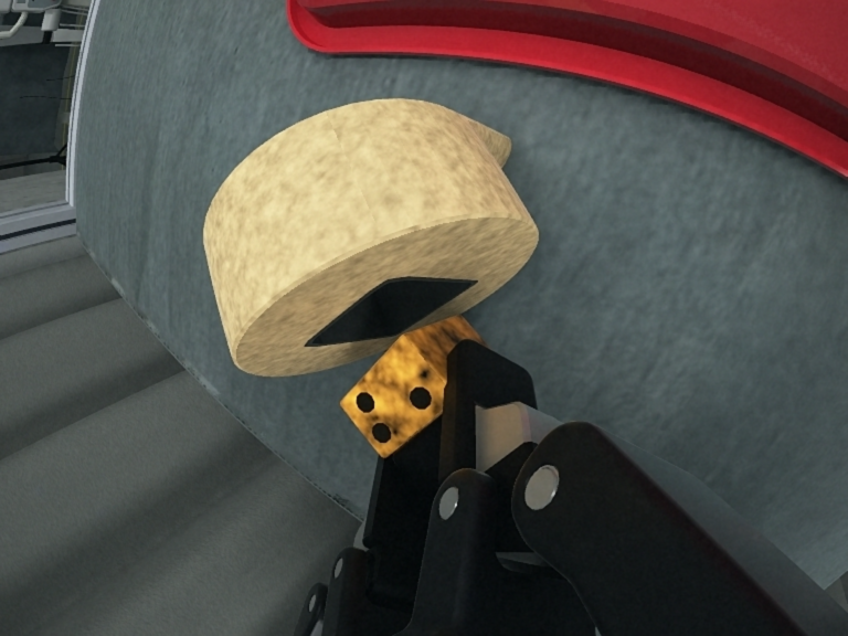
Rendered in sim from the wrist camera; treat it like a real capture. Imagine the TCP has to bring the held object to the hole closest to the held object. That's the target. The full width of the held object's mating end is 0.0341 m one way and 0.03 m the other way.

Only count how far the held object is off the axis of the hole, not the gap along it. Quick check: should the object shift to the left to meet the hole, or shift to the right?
It should shift to the right.
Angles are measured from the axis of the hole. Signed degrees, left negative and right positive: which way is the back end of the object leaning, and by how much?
+16°
